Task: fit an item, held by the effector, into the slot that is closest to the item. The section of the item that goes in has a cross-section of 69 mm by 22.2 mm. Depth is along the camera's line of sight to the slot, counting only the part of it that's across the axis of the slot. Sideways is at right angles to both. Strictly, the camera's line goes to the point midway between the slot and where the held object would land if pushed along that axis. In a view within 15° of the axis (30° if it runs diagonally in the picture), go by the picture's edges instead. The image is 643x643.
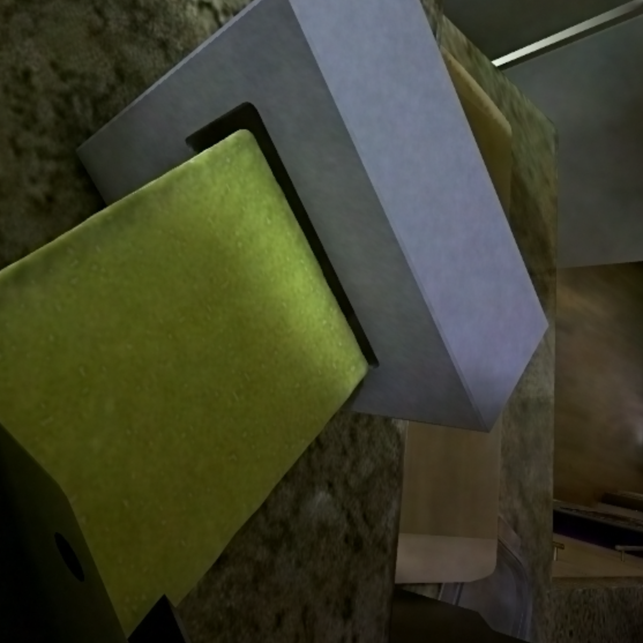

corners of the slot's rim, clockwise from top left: (183, 138), (251, 98), (384, 370), (303, 364)
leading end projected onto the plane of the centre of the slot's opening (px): (286, 257)
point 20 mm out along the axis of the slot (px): (232, 291)
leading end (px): (285, 257)
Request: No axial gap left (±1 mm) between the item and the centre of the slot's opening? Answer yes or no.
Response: yes
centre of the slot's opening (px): (280, 250)
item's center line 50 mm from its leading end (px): (146, 378)
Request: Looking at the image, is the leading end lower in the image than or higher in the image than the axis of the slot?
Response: lower
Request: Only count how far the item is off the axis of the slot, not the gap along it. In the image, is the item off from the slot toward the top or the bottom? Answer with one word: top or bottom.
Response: bottom
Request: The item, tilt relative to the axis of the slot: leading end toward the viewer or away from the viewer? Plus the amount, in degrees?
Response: 0 deg
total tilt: 0 deg
